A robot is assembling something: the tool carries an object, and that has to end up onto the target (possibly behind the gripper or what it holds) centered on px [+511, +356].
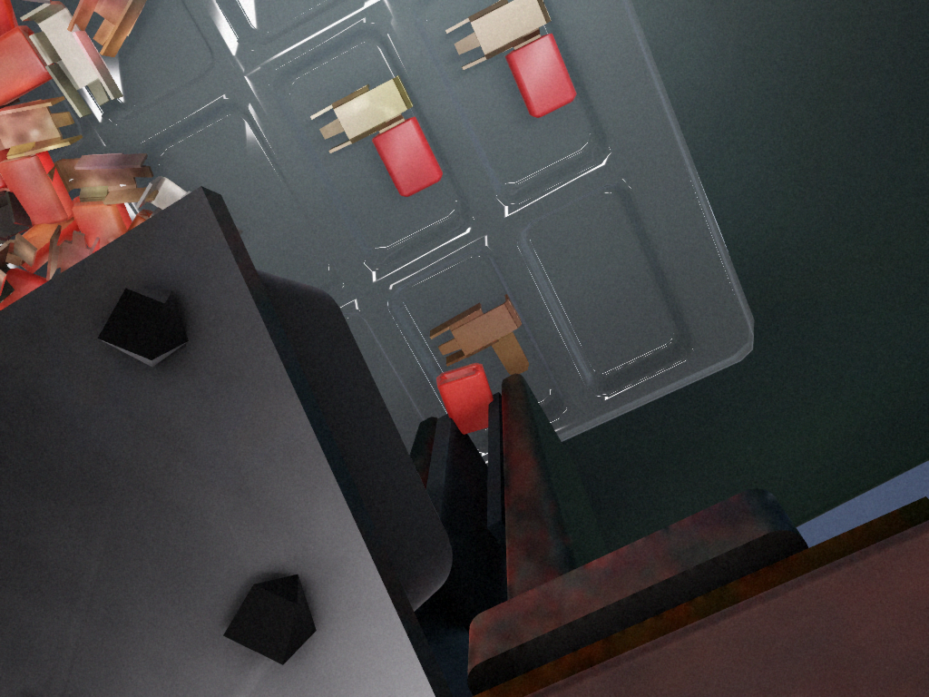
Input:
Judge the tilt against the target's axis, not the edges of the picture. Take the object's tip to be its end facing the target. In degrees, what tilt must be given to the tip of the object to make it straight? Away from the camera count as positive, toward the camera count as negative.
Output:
+10.5°
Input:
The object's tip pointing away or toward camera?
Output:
toward
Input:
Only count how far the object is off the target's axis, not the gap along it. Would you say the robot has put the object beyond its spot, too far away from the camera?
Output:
Yes
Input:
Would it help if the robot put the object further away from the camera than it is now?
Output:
No
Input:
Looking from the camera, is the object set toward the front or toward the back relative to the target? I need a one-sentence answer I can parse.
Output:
It is set toward the back.
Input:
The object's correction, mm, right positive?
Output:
8.7 mm
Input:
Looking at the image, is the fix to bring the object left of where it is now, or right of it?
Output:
The fix is to bring it right.
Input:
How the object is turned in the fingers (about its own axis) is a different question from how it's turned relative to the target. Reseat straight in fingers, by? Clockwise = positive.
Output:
-12.9°
